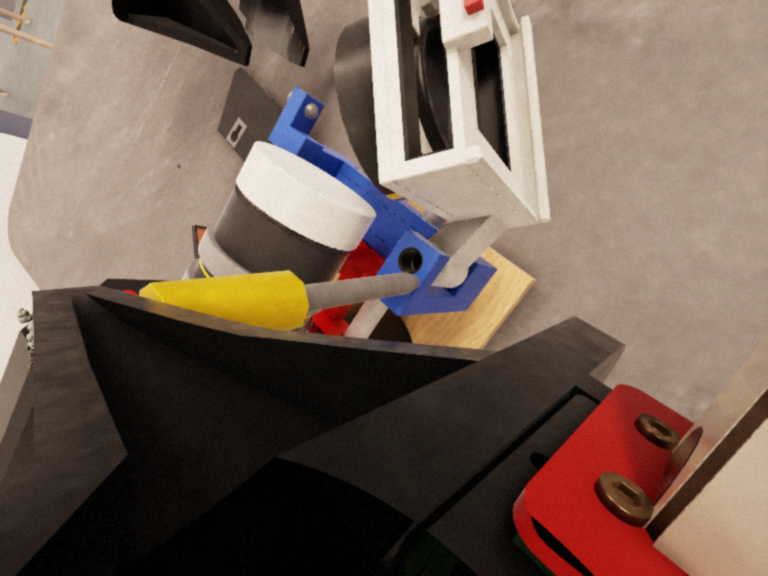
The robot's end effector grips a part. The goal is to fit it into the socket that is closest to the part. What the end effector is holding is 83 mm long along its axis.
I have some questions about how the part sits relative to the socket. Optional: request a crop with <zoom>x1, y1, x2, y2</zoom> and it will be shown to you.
<zoom>350, 230, 460, 340</zoom>
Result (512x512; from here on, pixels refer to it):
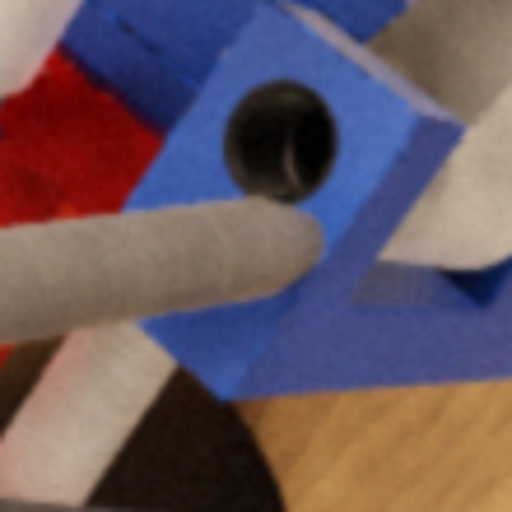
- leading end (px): (303, 239)
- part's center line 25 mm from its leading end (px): (63, 277)
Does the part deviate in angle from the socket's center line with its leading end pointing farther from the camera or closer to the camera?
closer
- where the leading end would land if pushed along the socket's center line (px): (312, 240)
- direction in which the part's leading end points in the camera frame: [0.66, -0.10, 0.75]
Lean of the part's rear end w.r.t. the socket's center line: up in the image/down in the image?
down
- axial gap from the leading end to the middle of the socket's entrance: 1.5 mm
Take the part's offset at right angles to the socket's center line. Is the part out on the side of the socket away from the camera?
No
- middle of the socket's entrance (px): (280, 143)
